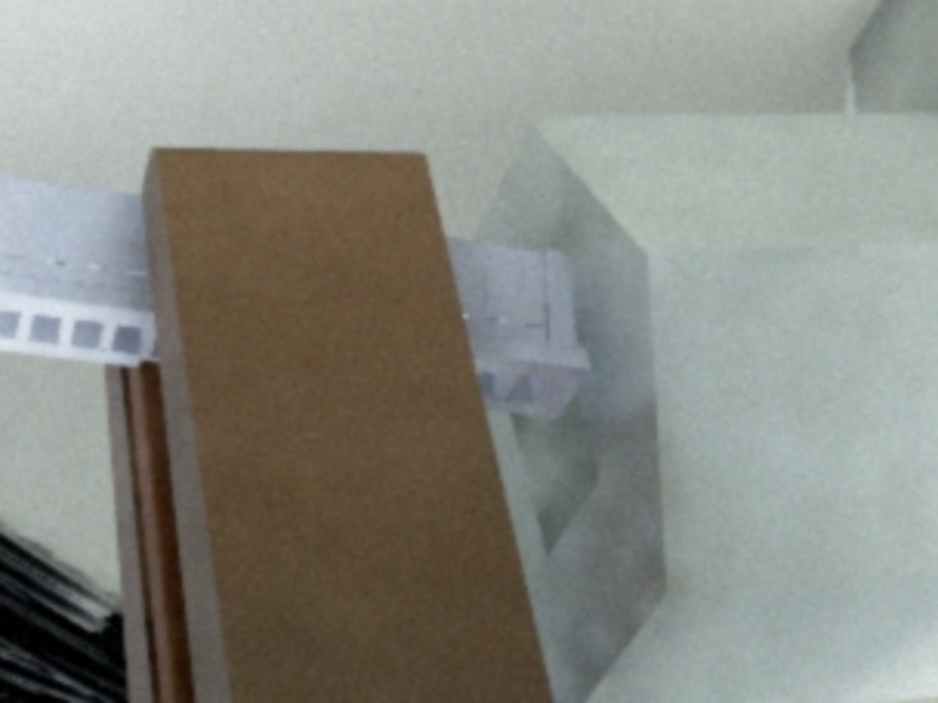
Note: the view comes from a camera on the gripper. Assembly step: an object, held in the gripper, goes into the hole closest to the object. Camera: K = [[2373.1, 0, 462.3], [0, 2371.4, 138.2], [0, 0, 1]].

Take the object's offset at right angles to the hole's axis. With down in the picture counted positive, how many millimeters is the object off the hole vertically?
-5 mm

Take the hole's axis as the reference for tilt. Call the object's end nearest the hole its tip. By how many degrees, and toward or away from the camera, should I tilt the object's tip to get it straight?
7 degrees, away from the camera.

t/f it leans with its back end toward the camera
false

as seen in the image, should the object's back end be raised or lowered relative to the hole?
it should be lowered.

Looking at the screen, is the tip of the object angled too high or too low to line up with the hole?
Too low

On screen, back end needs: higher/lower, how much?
Lower, 10°

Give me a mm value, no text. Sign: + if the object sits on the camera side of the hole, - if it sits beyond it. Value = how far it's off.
5

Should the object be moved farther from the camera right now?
Yes
